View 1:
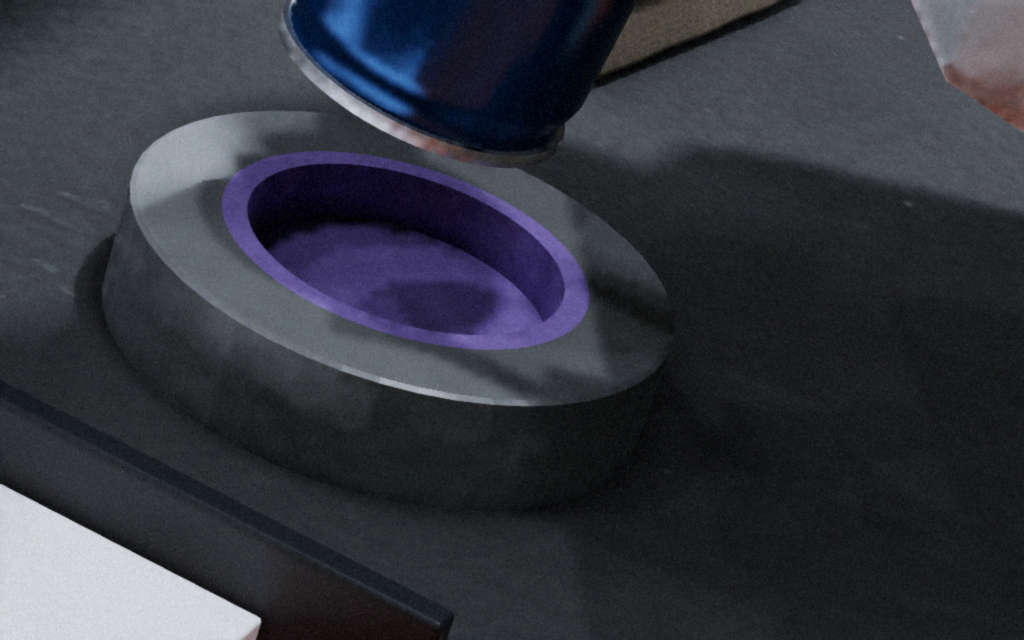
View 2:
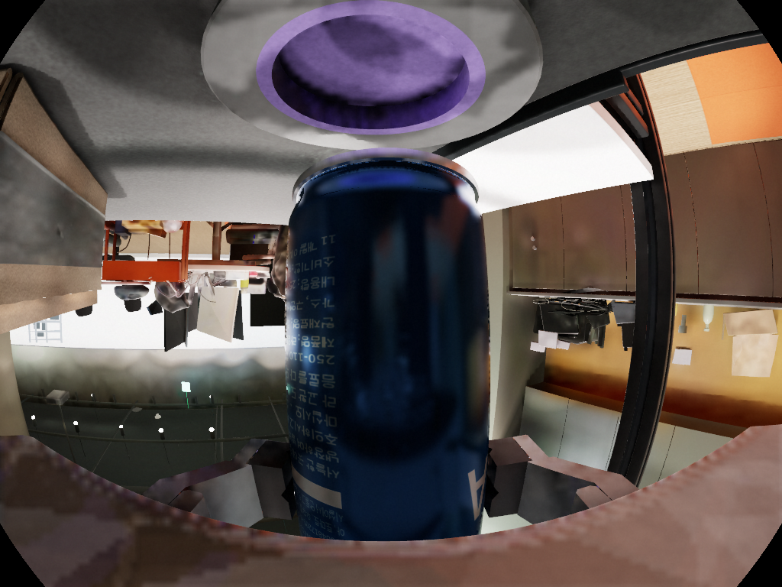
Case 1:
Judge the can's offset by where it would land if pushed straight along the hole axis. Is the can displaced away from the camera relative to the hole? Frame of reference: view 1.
No
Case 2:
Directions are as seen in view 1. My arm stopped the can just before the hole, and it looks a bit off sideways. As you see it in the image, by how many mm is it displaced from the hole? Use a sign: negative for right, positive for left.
+6.6 mm
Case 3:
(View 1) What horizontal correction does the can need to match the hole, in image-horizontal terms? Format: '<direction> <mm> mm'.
right 6.6 mm
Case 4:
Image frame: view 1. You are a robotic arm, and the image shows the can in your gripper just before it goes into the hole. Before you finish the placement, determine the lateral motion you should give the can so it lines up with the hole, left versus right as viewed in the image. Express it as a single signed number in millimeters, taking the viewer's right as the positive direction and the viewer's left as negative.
+6.6 mm
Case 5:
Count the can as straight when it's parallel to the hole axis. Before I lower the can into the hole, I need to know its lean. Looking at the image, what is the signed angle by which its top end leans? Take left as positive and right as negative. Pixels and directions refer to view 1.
-8°
